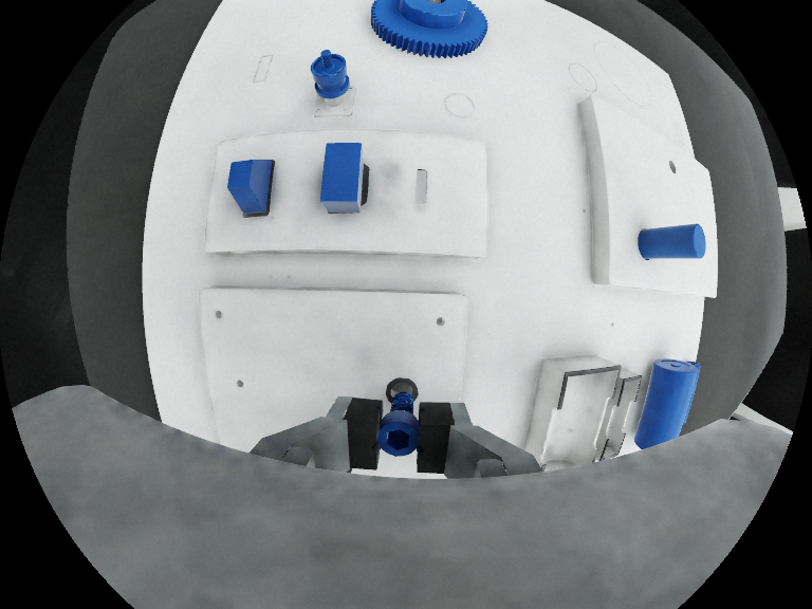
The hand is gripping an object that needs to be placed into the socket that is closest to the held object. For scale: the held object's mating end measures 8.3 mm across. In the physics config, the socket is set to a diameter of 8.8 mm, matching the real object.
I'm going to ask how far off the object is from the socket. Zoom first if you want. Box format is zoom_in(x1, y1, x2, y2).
zoom_in(370, 350, 480, 460)
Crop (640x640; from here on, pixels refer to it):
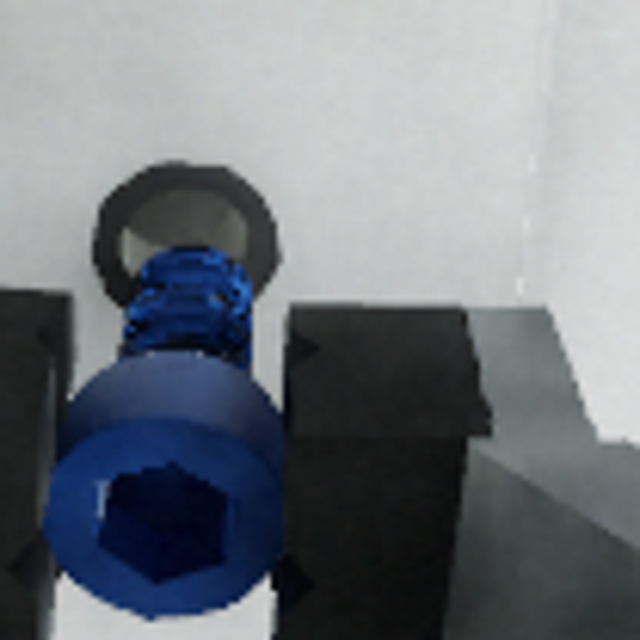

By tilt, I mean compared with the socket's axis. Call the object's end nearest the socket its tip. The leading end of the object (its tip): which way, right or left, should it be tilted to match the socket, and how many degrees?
Left, 8°

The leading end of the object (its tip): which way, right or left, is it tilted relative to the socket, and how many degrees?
Right, 8°

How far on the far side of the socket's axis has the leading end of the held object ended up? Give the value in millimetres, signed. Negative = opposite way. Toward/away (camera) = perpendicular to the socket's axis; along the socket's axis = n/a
2.2

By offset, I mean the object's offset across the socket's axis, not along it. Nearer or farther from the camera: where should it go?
nearer

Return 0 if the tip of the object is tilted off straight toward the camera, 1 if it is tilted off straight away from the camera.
1

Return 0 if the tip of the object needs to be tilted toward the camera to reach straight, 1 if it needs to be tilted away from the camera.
0

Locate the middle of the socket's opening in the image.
(185, 247)

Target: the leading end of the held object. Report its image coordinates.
(191, 296)

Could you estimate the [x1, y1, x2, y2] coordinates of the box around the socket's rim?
[121, 187, 250, 304]

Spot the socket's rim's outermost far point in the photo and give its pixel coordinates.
(197, 303)

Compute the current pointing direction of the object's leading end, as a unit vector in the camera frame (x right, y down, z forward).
[0.04, -0.08, 1.00]

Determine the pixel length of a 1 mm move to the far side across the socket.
13.2

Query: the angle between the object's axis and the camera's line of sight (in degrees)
25°

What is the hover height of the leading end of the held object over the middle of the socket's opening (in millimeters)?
3.3 mm

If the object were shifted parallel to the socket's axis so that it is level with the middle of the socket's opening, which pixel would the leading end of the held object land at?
(187, 276)

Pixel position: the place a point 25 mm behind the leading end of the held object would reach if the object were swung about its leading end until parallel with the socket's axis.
(232, 492)
